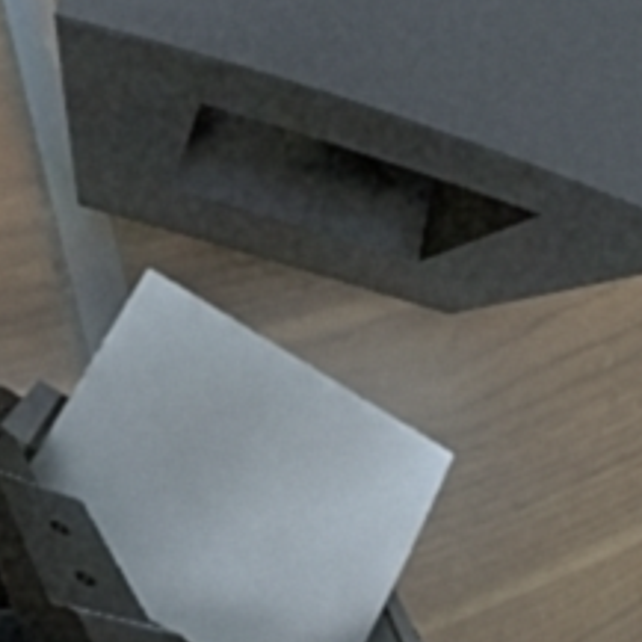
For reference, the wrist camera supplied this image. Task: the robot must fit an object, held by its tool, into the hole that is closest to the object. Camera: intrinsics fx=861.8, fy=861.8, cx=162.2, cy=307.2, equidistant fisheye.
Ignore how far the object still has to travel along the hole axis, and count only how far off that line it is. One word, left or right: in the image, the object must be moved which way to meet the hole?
right

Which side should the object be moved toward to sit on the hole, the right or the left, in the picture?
right

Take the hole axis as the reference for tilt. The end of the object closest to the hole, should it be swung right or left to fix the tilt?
It should be swung left.

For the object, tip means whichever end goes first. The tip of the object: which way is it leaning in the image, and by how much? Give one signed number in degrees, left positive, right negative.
-12°

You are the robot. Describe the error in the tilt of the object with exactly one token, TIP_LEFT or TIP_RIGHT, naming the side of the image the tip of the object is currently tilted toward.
TIP_RIGHT

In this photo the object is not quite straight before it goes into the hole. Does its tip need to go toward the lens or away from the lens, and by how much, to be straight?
Toward the lens, 14°

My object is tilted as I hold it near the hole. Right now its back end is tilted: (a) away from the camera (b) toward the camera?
b

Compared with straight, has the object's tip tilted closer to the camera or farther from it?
Farther from the camera.
